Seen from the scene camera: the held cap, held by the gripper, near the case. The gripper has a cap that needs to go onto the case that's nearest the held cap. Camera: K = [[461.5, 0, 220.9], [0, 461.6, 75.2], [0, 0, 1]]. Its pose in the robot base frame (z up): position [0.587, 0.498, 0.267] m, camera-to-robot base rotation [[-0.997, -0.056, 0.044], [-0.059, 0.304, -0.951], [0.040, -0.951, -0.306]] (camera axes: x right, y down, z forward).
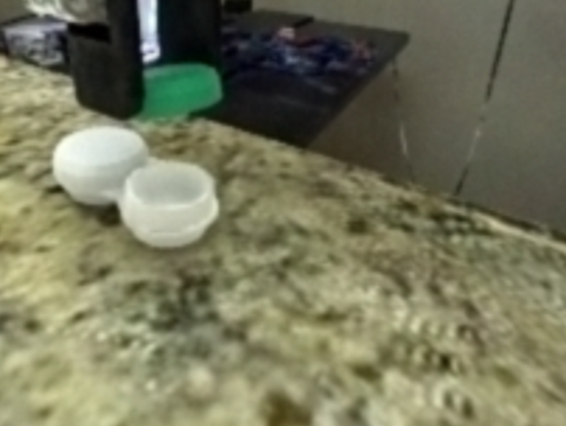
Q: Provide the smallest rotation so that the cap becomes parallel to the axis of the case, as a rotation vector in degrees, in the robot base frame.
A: [-8, -11, 0]

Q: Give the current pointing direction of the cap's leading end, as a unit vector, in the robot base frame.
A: [-0.19, 0.14, -0.97]

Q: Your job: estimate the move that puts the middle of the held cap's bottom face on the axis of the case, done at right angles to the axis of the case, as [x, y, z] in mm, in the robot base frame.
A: [-1.0, 2.9, 0.0]

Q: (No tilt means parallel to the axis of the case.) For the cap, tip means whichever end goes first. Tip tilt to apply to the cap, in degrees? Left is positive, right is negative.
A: +10°

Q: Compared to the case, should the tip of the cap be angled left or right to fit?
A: Left.

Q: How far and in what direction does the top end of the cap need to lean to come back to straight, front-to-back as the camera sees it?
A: 10° toward the camera

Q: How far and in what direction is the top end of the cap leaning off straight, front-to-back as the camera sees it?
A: 10° away from the camera

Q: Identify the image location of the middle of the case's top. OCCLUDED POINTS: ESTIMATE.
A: (169, 182)

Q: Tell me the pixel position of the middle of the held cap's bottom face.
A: (168, 105)

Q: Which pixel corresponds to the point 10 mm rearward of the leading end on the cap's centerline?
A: (163, 71)

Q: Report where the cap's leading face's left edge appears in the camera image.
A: (113, 114)

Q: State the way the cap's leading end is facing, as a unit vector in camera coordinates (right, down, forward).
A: [0.14, 0.98, 0.15]

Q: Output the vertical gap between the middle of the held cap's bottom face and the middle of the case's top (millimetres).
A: 24.0

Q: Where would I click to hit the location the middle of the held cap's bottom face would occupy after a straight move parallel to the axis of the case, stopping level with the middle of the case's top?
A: (168, 177)

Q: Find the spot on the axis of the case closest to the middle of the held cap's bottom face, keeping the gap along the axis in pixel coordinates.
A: (170, 108)
